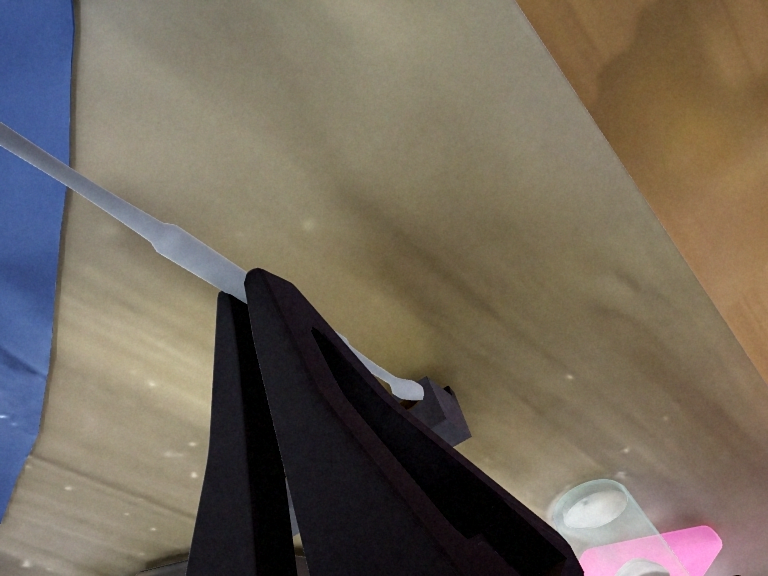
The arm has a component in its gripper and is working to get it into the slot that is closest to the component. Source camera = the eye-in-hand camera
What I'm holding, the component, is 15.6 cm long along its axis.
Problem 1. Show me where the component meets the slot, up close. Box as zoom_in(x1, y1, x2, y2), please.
zoom_in(350, 330, 490, 470)
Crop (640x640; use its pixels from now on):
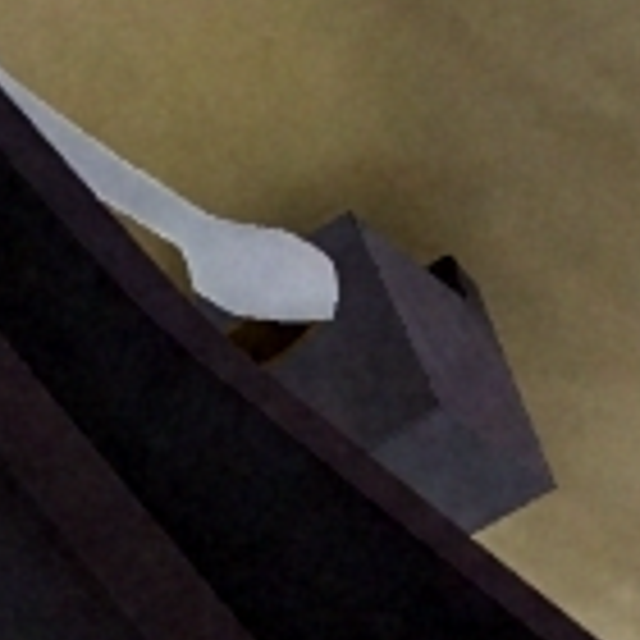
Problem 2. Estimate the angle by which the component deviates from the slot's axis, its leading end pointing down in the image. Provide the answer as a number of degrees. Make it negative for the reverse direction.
-1
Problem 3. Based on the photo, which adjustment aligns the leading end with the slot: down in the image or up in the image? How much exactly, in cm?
0.18 cm up
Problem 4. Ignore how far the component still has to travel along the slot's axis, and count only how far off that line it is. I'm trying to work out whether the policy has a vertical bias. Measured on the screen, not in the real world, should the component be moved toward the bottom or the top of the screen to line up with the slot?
Top
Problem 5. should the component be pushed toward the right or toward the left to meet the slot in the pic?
toward the left
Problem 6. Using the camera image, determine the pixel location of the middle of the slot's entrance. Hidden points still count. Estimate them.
[261, 338]
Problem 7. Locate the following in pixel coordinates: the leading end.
[330, 316]
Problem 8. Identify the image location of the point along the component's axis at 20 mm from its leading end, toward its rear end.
[200, 233]
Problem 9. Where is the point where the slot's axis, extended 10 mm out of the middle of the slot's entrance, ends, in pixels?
[200, 299]
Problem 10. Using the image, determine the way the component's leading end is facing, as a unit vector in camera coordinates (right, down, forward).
[0.45, 0.41, 0.80]
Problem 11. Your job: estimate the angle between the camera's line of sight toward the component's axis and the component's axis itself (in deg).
28
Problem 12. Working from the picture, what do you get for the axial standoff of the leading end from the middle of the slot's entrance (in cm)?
0.77
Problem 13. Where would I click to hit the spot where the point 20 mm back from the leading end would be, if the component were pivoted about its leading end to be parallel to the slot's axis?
[201, 228]
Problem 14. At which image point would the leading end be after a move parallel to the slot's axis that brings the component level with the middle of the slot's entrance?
[373, 346]
